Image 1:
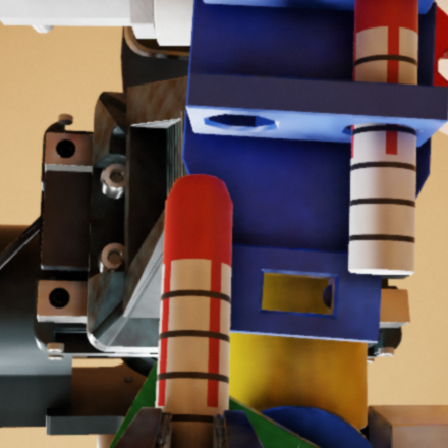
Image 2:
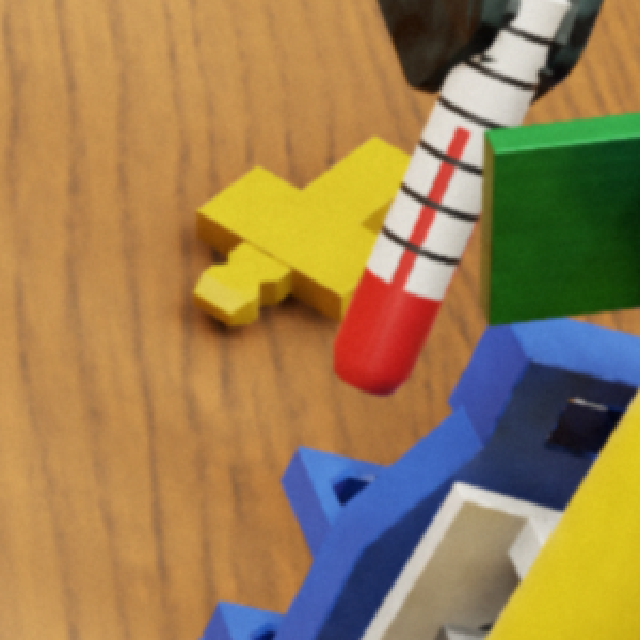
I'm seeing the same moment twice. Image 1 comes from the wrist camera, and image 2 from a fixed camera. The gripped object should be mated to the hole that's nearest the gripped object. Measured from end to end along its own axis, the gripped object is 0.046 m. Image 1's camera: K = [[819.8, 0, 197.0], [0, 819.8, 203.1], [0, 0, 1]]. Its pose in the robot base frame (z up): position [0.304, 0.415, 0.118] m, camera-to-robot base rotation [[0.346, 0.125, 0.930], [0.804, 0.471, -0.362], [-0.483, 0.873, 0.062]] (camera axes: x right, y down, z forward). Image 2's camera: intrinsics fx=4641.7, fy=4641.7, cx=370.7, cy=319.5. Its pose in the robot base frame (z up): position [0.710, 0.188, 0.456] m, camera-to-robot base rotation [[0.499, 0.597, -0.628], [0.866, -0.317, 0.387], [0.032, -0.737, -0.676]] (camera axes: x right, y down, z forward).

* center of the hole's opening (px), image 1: [241, 122]
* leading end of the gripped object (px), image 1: [199, 182]
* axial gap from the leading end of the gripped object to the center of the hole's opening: 9.8 mm
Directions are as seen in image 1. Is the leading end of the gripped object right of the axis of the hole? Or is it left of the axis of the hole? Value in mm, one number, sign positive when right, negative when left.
-5.3
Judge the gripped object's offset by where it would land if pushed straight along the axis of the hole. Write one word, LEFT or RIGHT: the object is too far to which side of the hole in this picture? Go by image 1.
LEFT
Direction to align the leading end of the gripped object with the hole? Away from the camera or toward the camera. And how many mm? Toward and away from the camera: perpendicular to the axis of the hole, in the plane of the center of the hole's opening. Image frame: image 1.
away, 6.2 mm
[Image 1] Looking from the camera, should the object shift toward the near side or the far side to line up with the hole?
Far side
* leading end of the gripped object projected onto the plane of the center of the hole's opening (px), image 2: [321, 457]
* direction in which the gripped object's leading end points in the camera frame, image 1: [0.03, -0.94, 0.34]
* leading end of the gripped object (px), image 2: [361, 383]
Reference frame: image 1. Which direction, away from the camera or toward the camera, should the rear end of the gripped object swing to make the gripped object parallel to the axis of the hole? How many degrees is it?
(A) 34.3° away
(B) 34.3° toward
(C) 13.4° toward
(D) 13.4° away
D
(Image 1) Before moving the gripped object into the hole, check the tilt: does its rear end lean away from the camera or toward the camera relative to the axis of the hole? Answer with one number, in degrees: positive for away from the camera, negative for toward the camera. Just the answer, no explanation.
-13.4
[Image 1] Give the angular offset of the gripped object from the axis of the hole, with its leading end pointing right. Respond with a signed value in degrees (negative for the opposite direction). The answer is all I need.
-1.5
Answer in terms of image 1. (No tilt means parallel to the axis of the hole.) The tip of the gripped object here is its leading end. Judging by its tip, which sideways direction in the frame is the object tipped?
Left
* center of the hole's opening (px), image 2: [378, 503]
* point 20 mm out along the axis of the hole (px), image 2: [461, 351]
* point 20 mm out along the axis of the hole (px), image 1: [234, 261]
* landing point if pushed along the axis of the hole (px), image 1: [204, 111]
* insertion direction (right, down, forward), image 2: [-0.43, 0.80, 0.42]
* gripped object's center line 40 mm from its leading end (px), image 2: [511, 37]
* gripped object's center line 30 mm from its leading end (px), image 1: [191, 409]
